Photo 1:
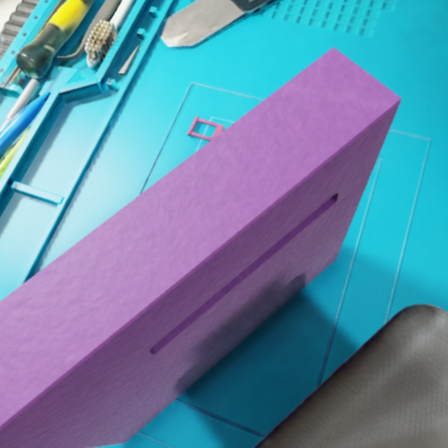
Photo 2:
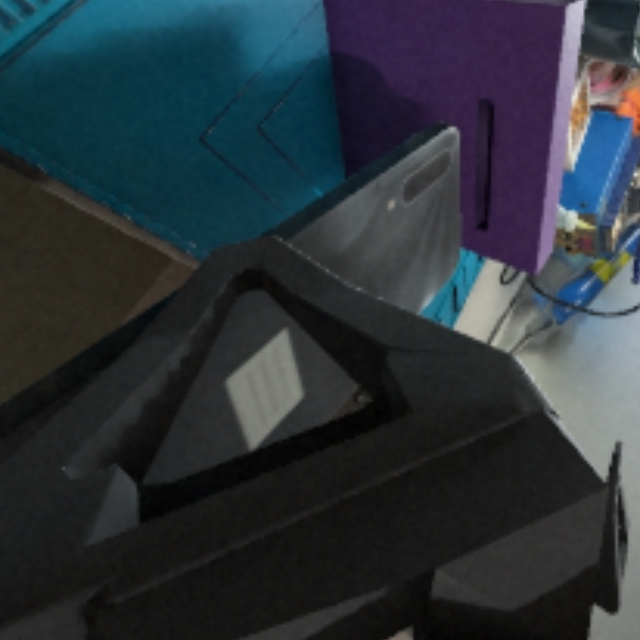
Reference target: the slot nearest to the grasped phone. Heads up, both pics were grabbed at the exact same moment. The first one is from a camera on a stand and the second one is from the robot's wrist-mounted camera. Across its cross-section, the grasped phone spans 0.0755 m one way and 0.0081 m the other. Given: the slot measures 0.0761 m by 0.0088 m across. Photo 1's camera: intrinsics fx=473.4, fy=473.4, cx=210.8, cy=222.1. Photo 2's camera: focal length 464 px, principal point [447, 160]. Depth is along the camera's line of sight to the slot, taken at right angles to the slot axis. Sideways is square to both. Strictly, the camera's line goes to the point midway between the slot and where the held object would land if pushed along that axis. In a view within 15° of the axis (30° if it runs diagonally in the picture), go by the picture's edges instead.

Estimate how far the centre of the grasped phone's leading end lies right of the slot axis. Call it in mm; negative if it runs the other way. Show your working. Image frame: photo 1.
Leading end at [322, 382], slot at [248, 271]
Gap along the axis ≈ 37.6 mm
Pushed straight in, it lands at [231, 279]
Its miss has a component of 17.9 px left
Scale that way ≈ 3.31 px/mm
Offset = 17.9 / 3.31 = 5.4 mm
So: -5.4
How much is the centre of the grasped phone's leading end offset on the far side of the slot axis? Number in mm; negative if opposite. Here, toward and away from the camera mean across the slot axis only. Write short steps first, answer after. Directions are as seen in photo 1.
Photo 1: leading end at [322, 382], slot at [248, 271]
Photo 2: leading end at [454, 196], slot at [483, 169]
Let g be the gap along the axis, d the offset away from photo 1's camera, and s the offset to the right in photo 1
s ≈ -5.4 mm
In photo 1 it looks 35.0 mm out along the axis: 0.97 g + 0.25 d = 35.0
In photo 2 it looks 0.1 mm across the axis (down is positive): -0.68 d + 0.73 s = 0.1
Solving: g = 37.6 mm, d = -5.9 mm
So: -5.9
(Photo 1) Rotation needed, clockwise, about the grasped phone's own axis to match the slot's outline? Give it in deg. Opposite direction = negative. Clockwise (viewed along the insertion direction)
1
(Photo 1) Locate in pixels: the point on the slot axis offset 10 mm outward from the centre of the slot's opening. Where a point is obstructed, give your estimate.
[270, 295]
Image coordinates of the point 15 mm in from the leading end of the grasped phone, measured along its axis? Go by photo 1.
[365, 429]
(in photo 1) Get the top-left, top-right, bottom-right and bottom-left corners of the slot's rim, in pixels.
[147, 350], [339, 189], [336, 202], [154, 355]
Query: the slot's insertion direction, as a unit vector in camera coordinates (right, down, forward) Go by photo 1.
[-0.63, -0.68, 0.37]
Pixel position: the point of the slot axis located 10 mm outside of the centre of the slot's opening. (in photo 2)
[473, 178]
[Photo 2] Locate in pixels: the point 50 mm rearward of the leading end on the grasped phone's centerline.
[382, 263]
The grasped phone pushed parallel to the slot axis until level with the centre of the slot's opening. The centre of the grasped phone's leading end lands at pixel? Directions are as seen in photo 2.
[492, 161]
